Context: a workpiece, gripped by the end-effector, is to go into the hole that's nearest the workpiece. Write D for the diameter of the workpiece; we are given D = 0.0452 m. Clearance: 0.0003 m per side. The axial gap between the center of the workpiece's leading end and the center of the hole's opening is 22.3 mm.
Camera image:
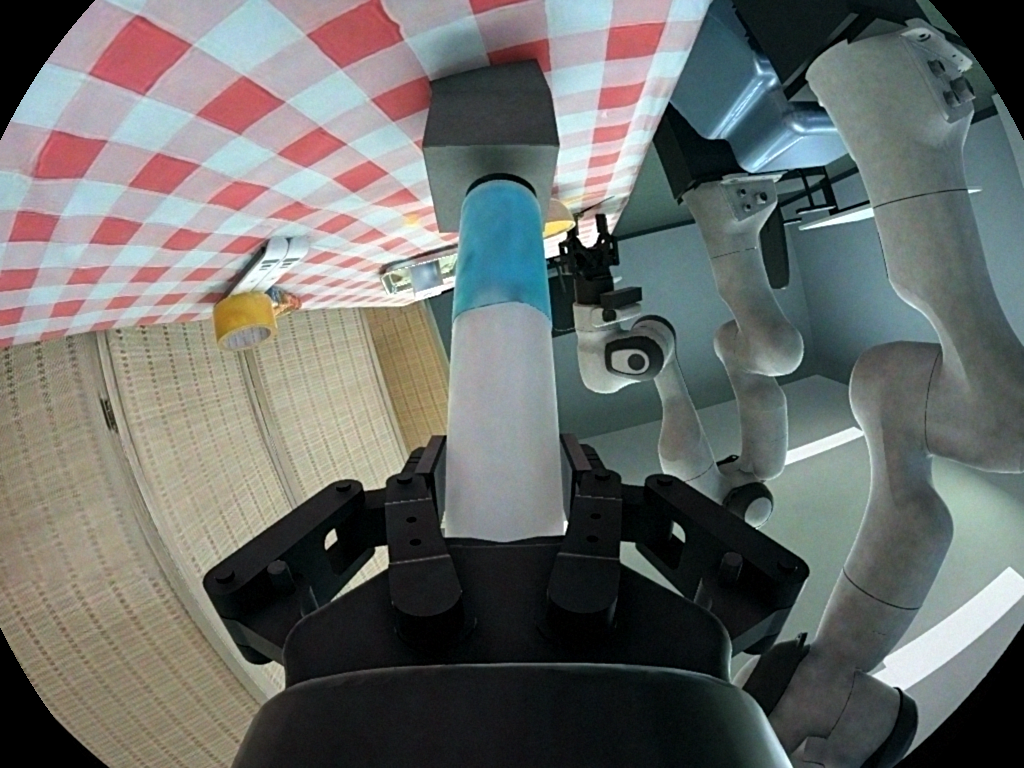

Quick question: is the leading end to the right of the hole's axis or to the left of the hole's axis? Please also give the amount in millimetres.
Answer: left, 0.2 mm
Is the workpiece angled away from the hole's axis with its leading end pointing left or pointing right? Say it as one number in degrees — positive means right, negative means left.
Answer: 0
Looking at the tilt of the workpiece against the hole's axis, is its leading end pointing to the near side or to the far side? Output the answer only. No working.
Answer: far side
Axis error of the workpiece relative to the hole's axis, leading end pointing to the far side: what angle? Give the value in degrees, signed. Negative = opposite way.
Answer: 10
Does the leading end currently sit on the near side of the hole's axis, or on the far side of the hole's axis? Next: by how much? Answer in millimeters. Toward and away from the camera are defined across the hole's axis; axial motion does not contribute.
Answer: near side, 15.6 mm
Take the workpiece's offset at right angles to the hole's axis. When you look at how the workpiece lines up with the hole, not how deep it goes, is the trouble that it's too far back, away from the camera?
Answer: No
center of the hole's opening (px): [500, 197]
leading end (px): [500, 208]
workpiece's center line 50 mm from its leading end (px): [501, 271]
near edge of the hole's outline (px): [500, 172]
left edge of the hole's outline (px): [464, 198]
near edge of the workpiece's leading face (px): [500, 178]
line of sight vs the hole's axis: 48°
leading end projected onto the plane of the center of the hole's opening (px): [500, 181]
